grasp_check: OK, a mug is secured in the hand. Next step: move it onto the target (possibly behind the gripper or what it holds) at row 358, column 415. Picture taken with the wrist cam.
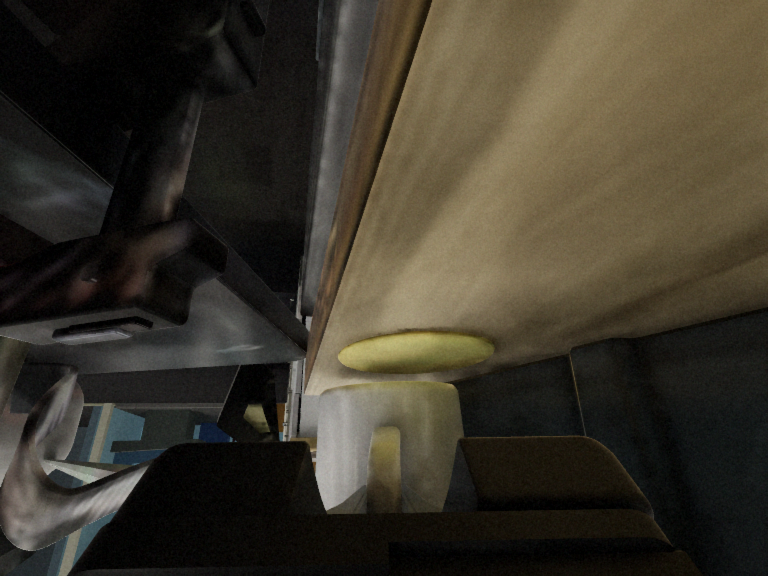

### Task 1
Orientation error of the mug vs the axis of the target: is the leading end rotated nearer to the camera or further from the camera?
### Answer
Nearer

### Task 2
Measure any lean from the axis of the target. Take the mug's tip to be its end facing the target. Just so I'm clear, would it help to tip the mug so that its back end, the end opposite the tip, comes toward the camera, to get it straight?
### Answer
Yes

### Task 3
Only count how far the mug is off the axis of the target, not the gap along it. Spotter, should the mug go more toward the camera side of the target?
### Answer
Yes

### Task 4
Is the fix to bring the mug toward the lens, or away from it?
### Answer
Toward the lens, 30.9 mm.

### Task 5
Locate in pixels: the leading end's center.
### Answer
(388, 388)

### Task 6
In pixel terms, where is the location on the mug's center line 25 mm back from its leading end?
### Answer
(390, 438)

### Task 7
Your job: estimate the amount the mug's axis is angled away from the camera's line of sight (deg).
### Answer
84

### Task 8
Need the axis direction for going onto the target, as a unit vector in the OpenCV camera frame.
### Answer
[-0.04, -0.91, 0.42]

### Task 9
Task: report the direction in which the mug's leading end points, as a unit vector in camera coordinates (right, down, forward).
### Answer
[-0.04, -0.93, 0.36]

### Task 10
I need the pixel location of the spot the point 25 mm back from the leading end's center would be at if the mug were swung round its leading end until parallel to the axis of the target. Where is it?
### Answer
(390, 438)
